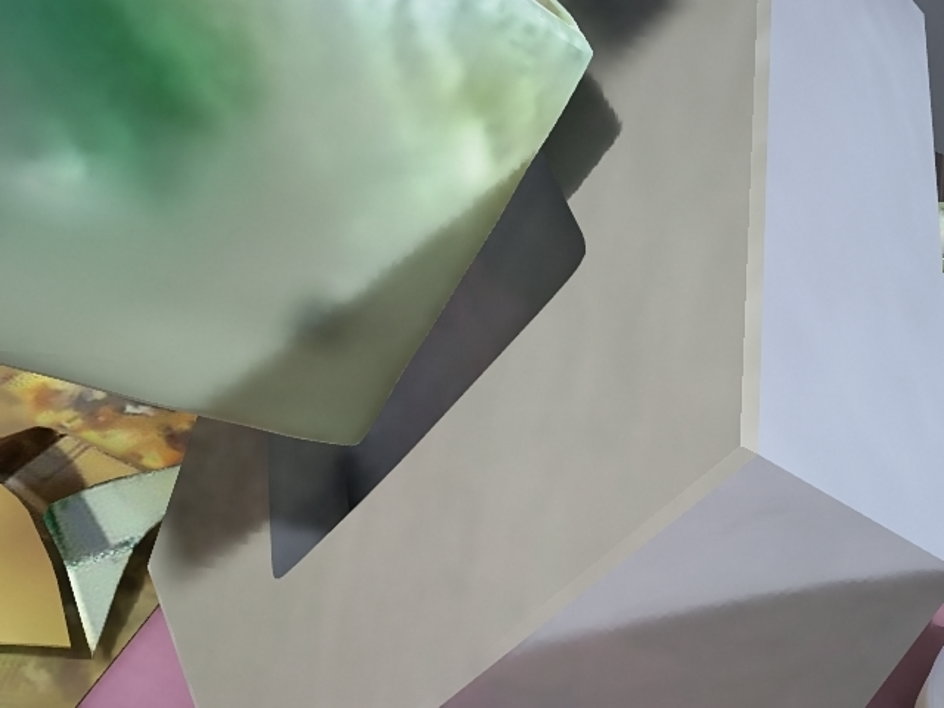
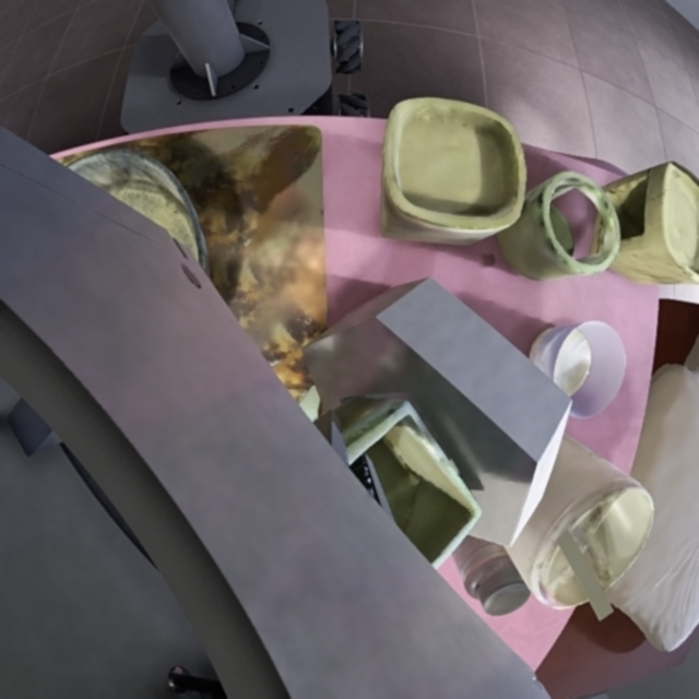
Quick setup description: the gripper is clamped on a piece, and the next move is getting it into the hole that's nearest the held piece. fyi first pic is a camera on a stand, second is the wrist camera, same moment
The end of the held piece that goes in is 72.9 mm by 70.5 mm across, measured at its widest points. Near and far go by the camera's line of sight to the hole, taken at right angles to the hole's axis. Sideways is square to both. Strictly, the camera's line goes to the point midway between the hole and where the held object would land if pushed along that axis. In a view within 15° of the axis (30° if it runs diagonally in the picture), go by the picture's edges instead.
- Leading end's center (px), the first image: [424, 163]
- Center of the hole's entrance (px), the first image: [384, 287]
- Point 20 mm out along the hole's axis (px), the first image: [281, 232]
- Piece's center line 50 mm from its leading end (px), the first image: [107, 26]
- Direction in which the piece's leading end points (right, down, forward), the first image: [0.84, 0.28, 0.46]
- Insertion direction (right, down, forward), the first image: [0.76, 0.40, 0.52]
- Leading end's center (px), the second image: [412, 450]
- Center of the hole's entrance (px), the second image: [402, 449]
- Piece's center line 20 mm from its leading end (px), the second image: [383, 477]
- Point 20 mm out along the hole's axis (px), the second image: [378, 474]
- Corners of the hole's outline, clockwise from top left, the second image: [335, 396], [410, 391], [480, 507], [397, 486]
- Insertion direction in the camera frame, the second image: [0.70, -0.54, 0.47]
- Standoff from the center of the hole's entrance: 6 mm
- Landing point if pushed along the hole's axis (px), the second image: [420, 442]
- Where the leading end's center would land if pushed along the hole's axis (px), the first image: [451, 181]
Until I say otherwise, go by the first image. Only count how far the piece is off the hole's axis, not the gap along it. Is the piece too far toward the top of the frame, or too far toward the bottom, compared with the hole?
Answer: Too far toward the top
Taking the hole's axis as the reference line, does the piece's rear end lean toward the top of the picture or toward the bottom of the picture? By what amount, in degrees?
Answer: Down, 9°
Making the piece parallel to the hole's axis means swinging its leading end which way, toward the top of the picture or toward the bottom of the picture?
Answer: Down
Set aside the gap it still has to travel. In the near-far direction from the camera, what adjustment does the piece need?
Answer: Move it farther from the camera.
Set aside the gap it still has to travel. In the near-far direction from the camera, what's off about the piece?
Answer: It's too near the camera.
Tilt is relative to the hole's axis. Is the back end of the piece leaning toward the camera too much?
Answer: No
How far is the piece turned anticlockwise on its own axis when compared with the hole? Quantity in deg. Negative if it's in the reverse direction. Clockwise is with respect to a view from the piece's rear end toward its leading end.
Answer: 3
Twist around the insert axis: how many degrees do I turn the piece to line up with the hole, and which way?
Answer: 3°, clockwise
